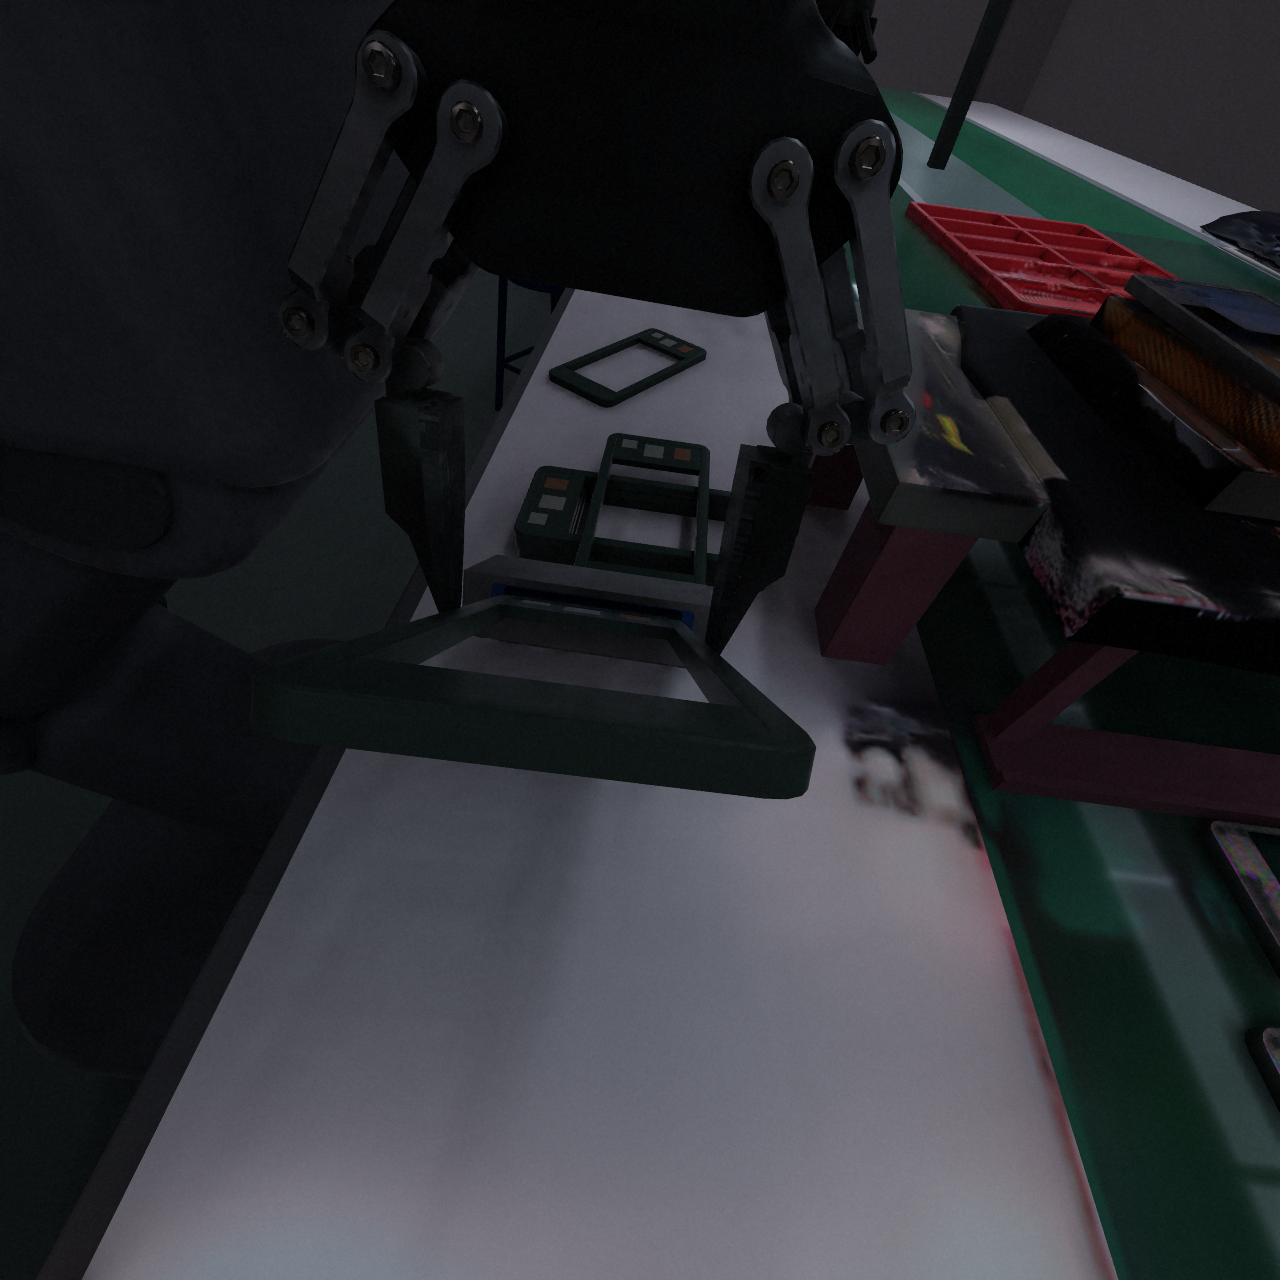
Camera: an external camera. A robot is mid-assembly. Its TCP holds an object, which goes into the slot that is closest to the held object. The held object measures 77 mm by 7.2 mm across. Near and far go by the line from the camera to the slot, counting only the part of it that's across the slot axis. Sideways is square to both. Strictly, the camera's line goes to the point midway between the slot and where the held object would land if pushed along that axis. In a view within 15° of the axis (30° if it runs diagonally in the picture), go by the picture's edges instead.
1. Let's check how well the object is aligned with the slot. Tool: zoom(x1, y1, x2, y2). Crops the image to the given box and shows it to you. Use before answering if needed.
zoom(190, 500, 890, 1200)
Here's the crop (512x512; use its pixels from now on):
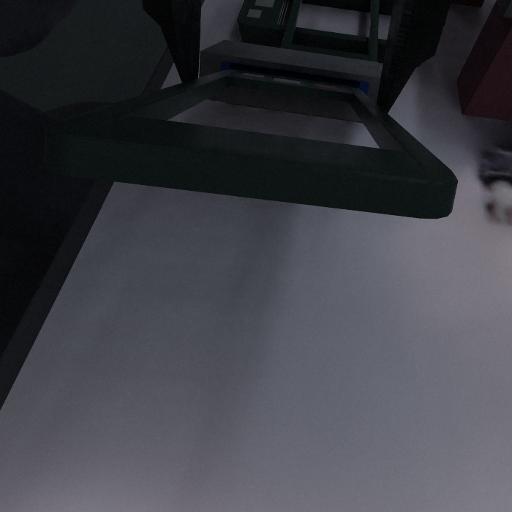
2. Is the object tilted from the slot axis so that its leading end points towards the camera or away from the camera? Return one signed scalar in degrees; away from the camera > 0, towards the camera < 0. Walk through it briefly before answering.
Leading end at [293, 84]
50 mm back along its center line: [288, 94]
If it were straight, that would be at [279, 110]
The difference has a component of 17.6 px towards the camera
At about 2.06 px/mm, that's 17.6 / 2.06 = 8.5 mm
Its rear end leans asin(8.5 / 50) = 10° that way, so its leading end points away from the camera
Answer: 10
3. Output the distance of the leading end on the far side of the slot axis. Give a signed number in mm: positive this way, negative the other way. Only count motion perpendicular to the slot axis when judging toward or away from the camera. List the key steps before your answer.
Leading end at [293, 84], slot at [294, 78]
Gap along the axis ≈ 5.5 mm
Pushed straight in, it lands at [294, 81]
Its miss has a component of 2.9 px away from the camera
Scale that way ≈ 1.63 px/mm
Offset = 2.9 / 1.63 = 1.8 mm
Answer: 1.8
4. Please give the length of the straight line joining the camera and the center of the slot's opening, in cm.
23.8 cm
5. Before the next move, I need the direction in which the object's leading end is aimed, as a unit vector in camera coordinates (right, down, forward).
[-0.05, -0.14, 0.99]
